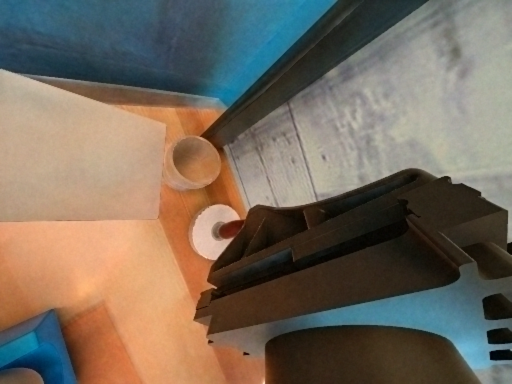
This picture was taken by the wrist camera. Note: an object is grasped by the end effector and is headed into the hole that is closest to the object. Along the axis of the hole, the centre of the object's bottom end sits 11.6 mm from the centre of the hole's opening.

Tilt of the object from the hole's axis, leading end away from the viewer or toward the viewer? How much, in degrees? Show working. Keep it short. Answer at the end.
Leading end at [223, 232]
30 mm back along its center line: [240, 227]
If it were straight, that would be at [237, 234]
The difference has a component of 2.4 px away from the viewer
At about 0.8 px/mm, that's 2.4 / 0.8 = 3.0 mm
Its tail end leans asin(3.0 / 30) = 6° that way, so its leading end points toward the viewer
Final answer: 6° toward

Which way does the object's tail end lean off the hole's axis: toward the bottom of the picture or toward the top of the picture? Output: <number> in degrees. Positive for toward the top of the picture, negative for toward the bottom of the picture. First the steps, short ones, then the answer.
Leading end at [223, 232]
30 mm back along its center line: [240, 227]
If it were straight, that would be at [237, 234]
The difference has a component of 7.5 px toward the top of the picture
At about 0.99 px/mm, that's 7.5 / 0.99 = 7.6 mm
Its tail end leans asin(7.6 / 30) = 15° that way, so its leading end points toward the bottom of the picture
Final answer: 15

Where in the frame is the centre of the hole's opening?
[220, 231]

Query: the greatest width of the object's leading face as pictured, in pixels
14

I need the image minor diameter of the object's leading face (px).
11

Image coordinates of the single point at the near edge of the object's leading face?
[217, 231]

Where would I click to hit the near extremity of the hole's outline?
[213, 230]

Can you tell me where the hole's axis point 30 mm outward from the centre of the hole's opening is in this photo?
[232, 232]

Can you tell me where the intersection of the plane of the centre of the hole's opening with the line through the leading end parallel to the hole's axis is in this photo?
[218, 231]
